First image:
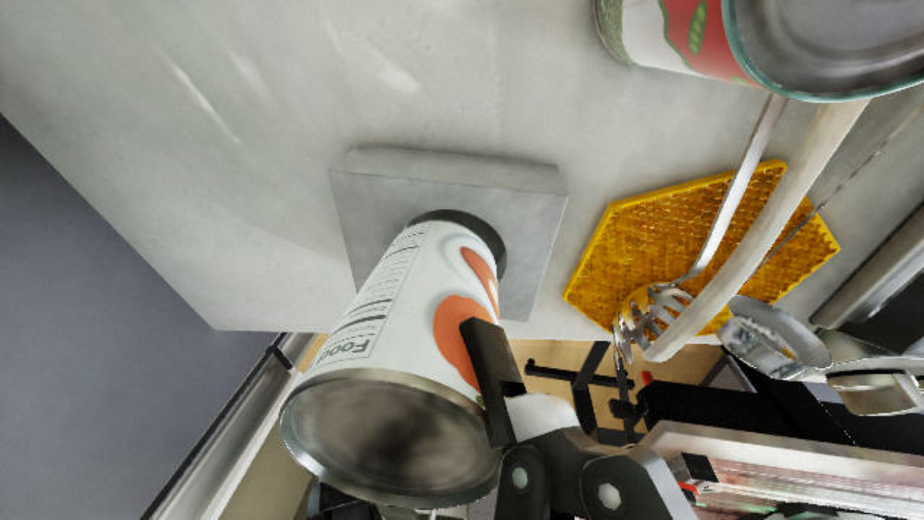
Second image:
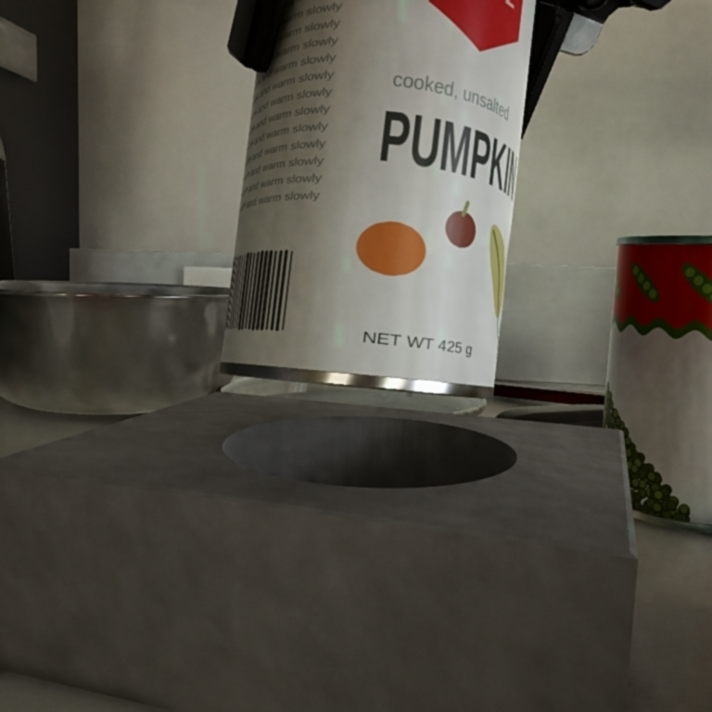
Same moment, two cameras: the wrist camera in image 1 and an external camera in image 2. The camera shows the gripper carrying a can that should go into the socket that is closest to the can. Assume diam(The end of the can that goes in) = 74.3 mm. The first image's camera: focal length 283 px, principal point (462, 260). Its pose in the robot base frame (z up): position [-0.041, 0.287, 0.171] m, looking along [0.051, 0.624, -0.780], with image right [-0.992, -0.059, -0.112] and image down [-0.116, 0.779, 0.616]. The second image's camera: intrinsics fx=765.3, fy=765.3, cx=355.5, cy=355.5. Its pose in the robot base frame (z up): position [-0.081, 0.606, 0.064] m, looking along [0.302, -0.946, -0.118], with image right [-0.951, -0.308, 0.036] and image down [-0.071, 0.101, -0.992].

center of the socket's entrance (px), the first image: (451, 259)
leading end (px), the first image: (440, 272)
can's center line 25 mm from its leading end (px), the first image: (434, 294)
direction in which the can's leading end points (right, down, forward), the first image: [0.08, -0.48, 0.87]
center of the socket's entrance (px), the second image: (369, 445)
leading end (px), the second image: (355, 388)
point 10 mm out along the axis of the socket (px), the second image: (371, 408)
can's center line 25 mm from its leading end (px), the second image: (365, 296)
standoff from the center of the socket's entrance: 15.0 mm
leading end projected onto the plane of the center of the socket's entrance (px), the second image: (353, 442)
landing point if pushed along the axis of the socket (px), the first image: (444, 258)
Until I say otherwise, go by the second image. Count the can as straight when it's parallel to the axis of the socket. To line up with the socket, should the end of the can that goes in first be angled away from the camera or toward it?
away
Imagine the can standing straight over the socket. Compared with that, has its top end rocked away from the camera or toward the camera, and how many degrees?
Away from the camera, 9 degrees.
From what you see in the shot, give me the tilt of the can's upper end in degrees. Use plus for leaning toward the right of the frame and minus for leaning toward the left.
4°
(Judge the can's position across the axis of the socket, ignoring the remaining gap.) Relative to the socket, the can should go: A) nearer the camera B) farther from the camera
A
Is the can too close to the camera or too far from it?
Too far
